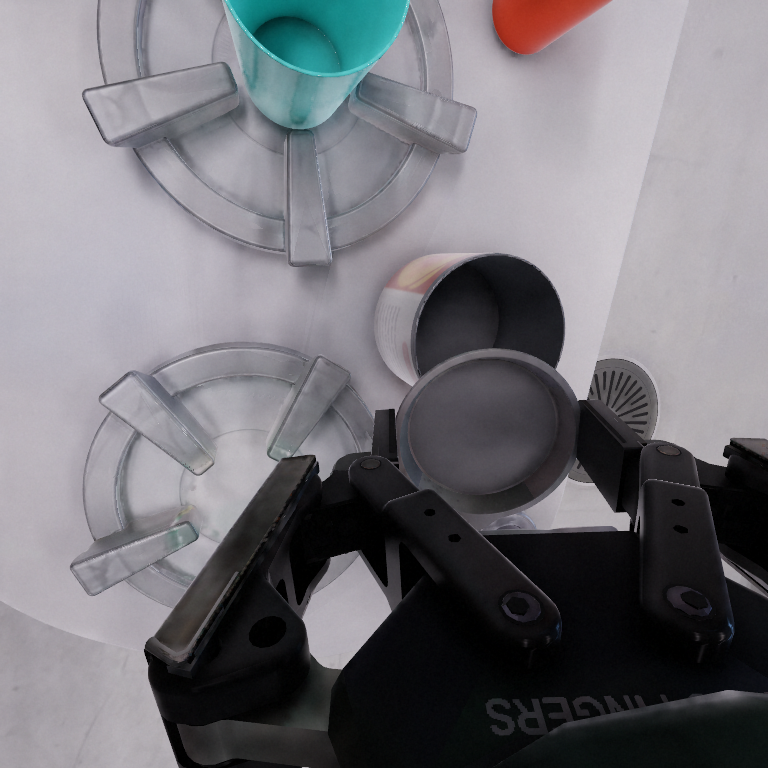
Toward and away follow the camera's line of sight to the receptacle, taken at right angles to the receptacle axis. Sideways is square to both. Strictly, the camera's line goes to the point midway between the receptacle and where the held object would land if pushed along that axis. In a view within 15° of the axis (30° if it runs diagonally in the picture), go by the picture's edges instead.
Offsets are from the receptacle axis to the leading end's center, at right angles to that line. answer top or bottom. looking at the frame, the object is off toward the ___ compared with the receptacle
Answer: bottom

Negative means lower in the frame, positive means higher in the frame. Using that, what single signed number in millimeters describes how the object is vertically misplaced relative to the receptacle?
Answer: -31.2 mm

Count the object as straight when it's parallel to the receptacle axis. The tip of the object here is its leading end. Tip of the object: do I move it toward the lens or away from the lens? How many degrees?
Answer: Toward the lens, 10°

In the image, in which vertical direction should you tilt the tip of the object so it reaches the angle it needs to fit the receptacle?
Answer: Down

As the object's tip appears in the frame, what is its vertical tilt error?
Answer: Tip tilted up

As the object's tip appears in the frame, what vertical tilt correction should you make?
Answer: Tip tilted down
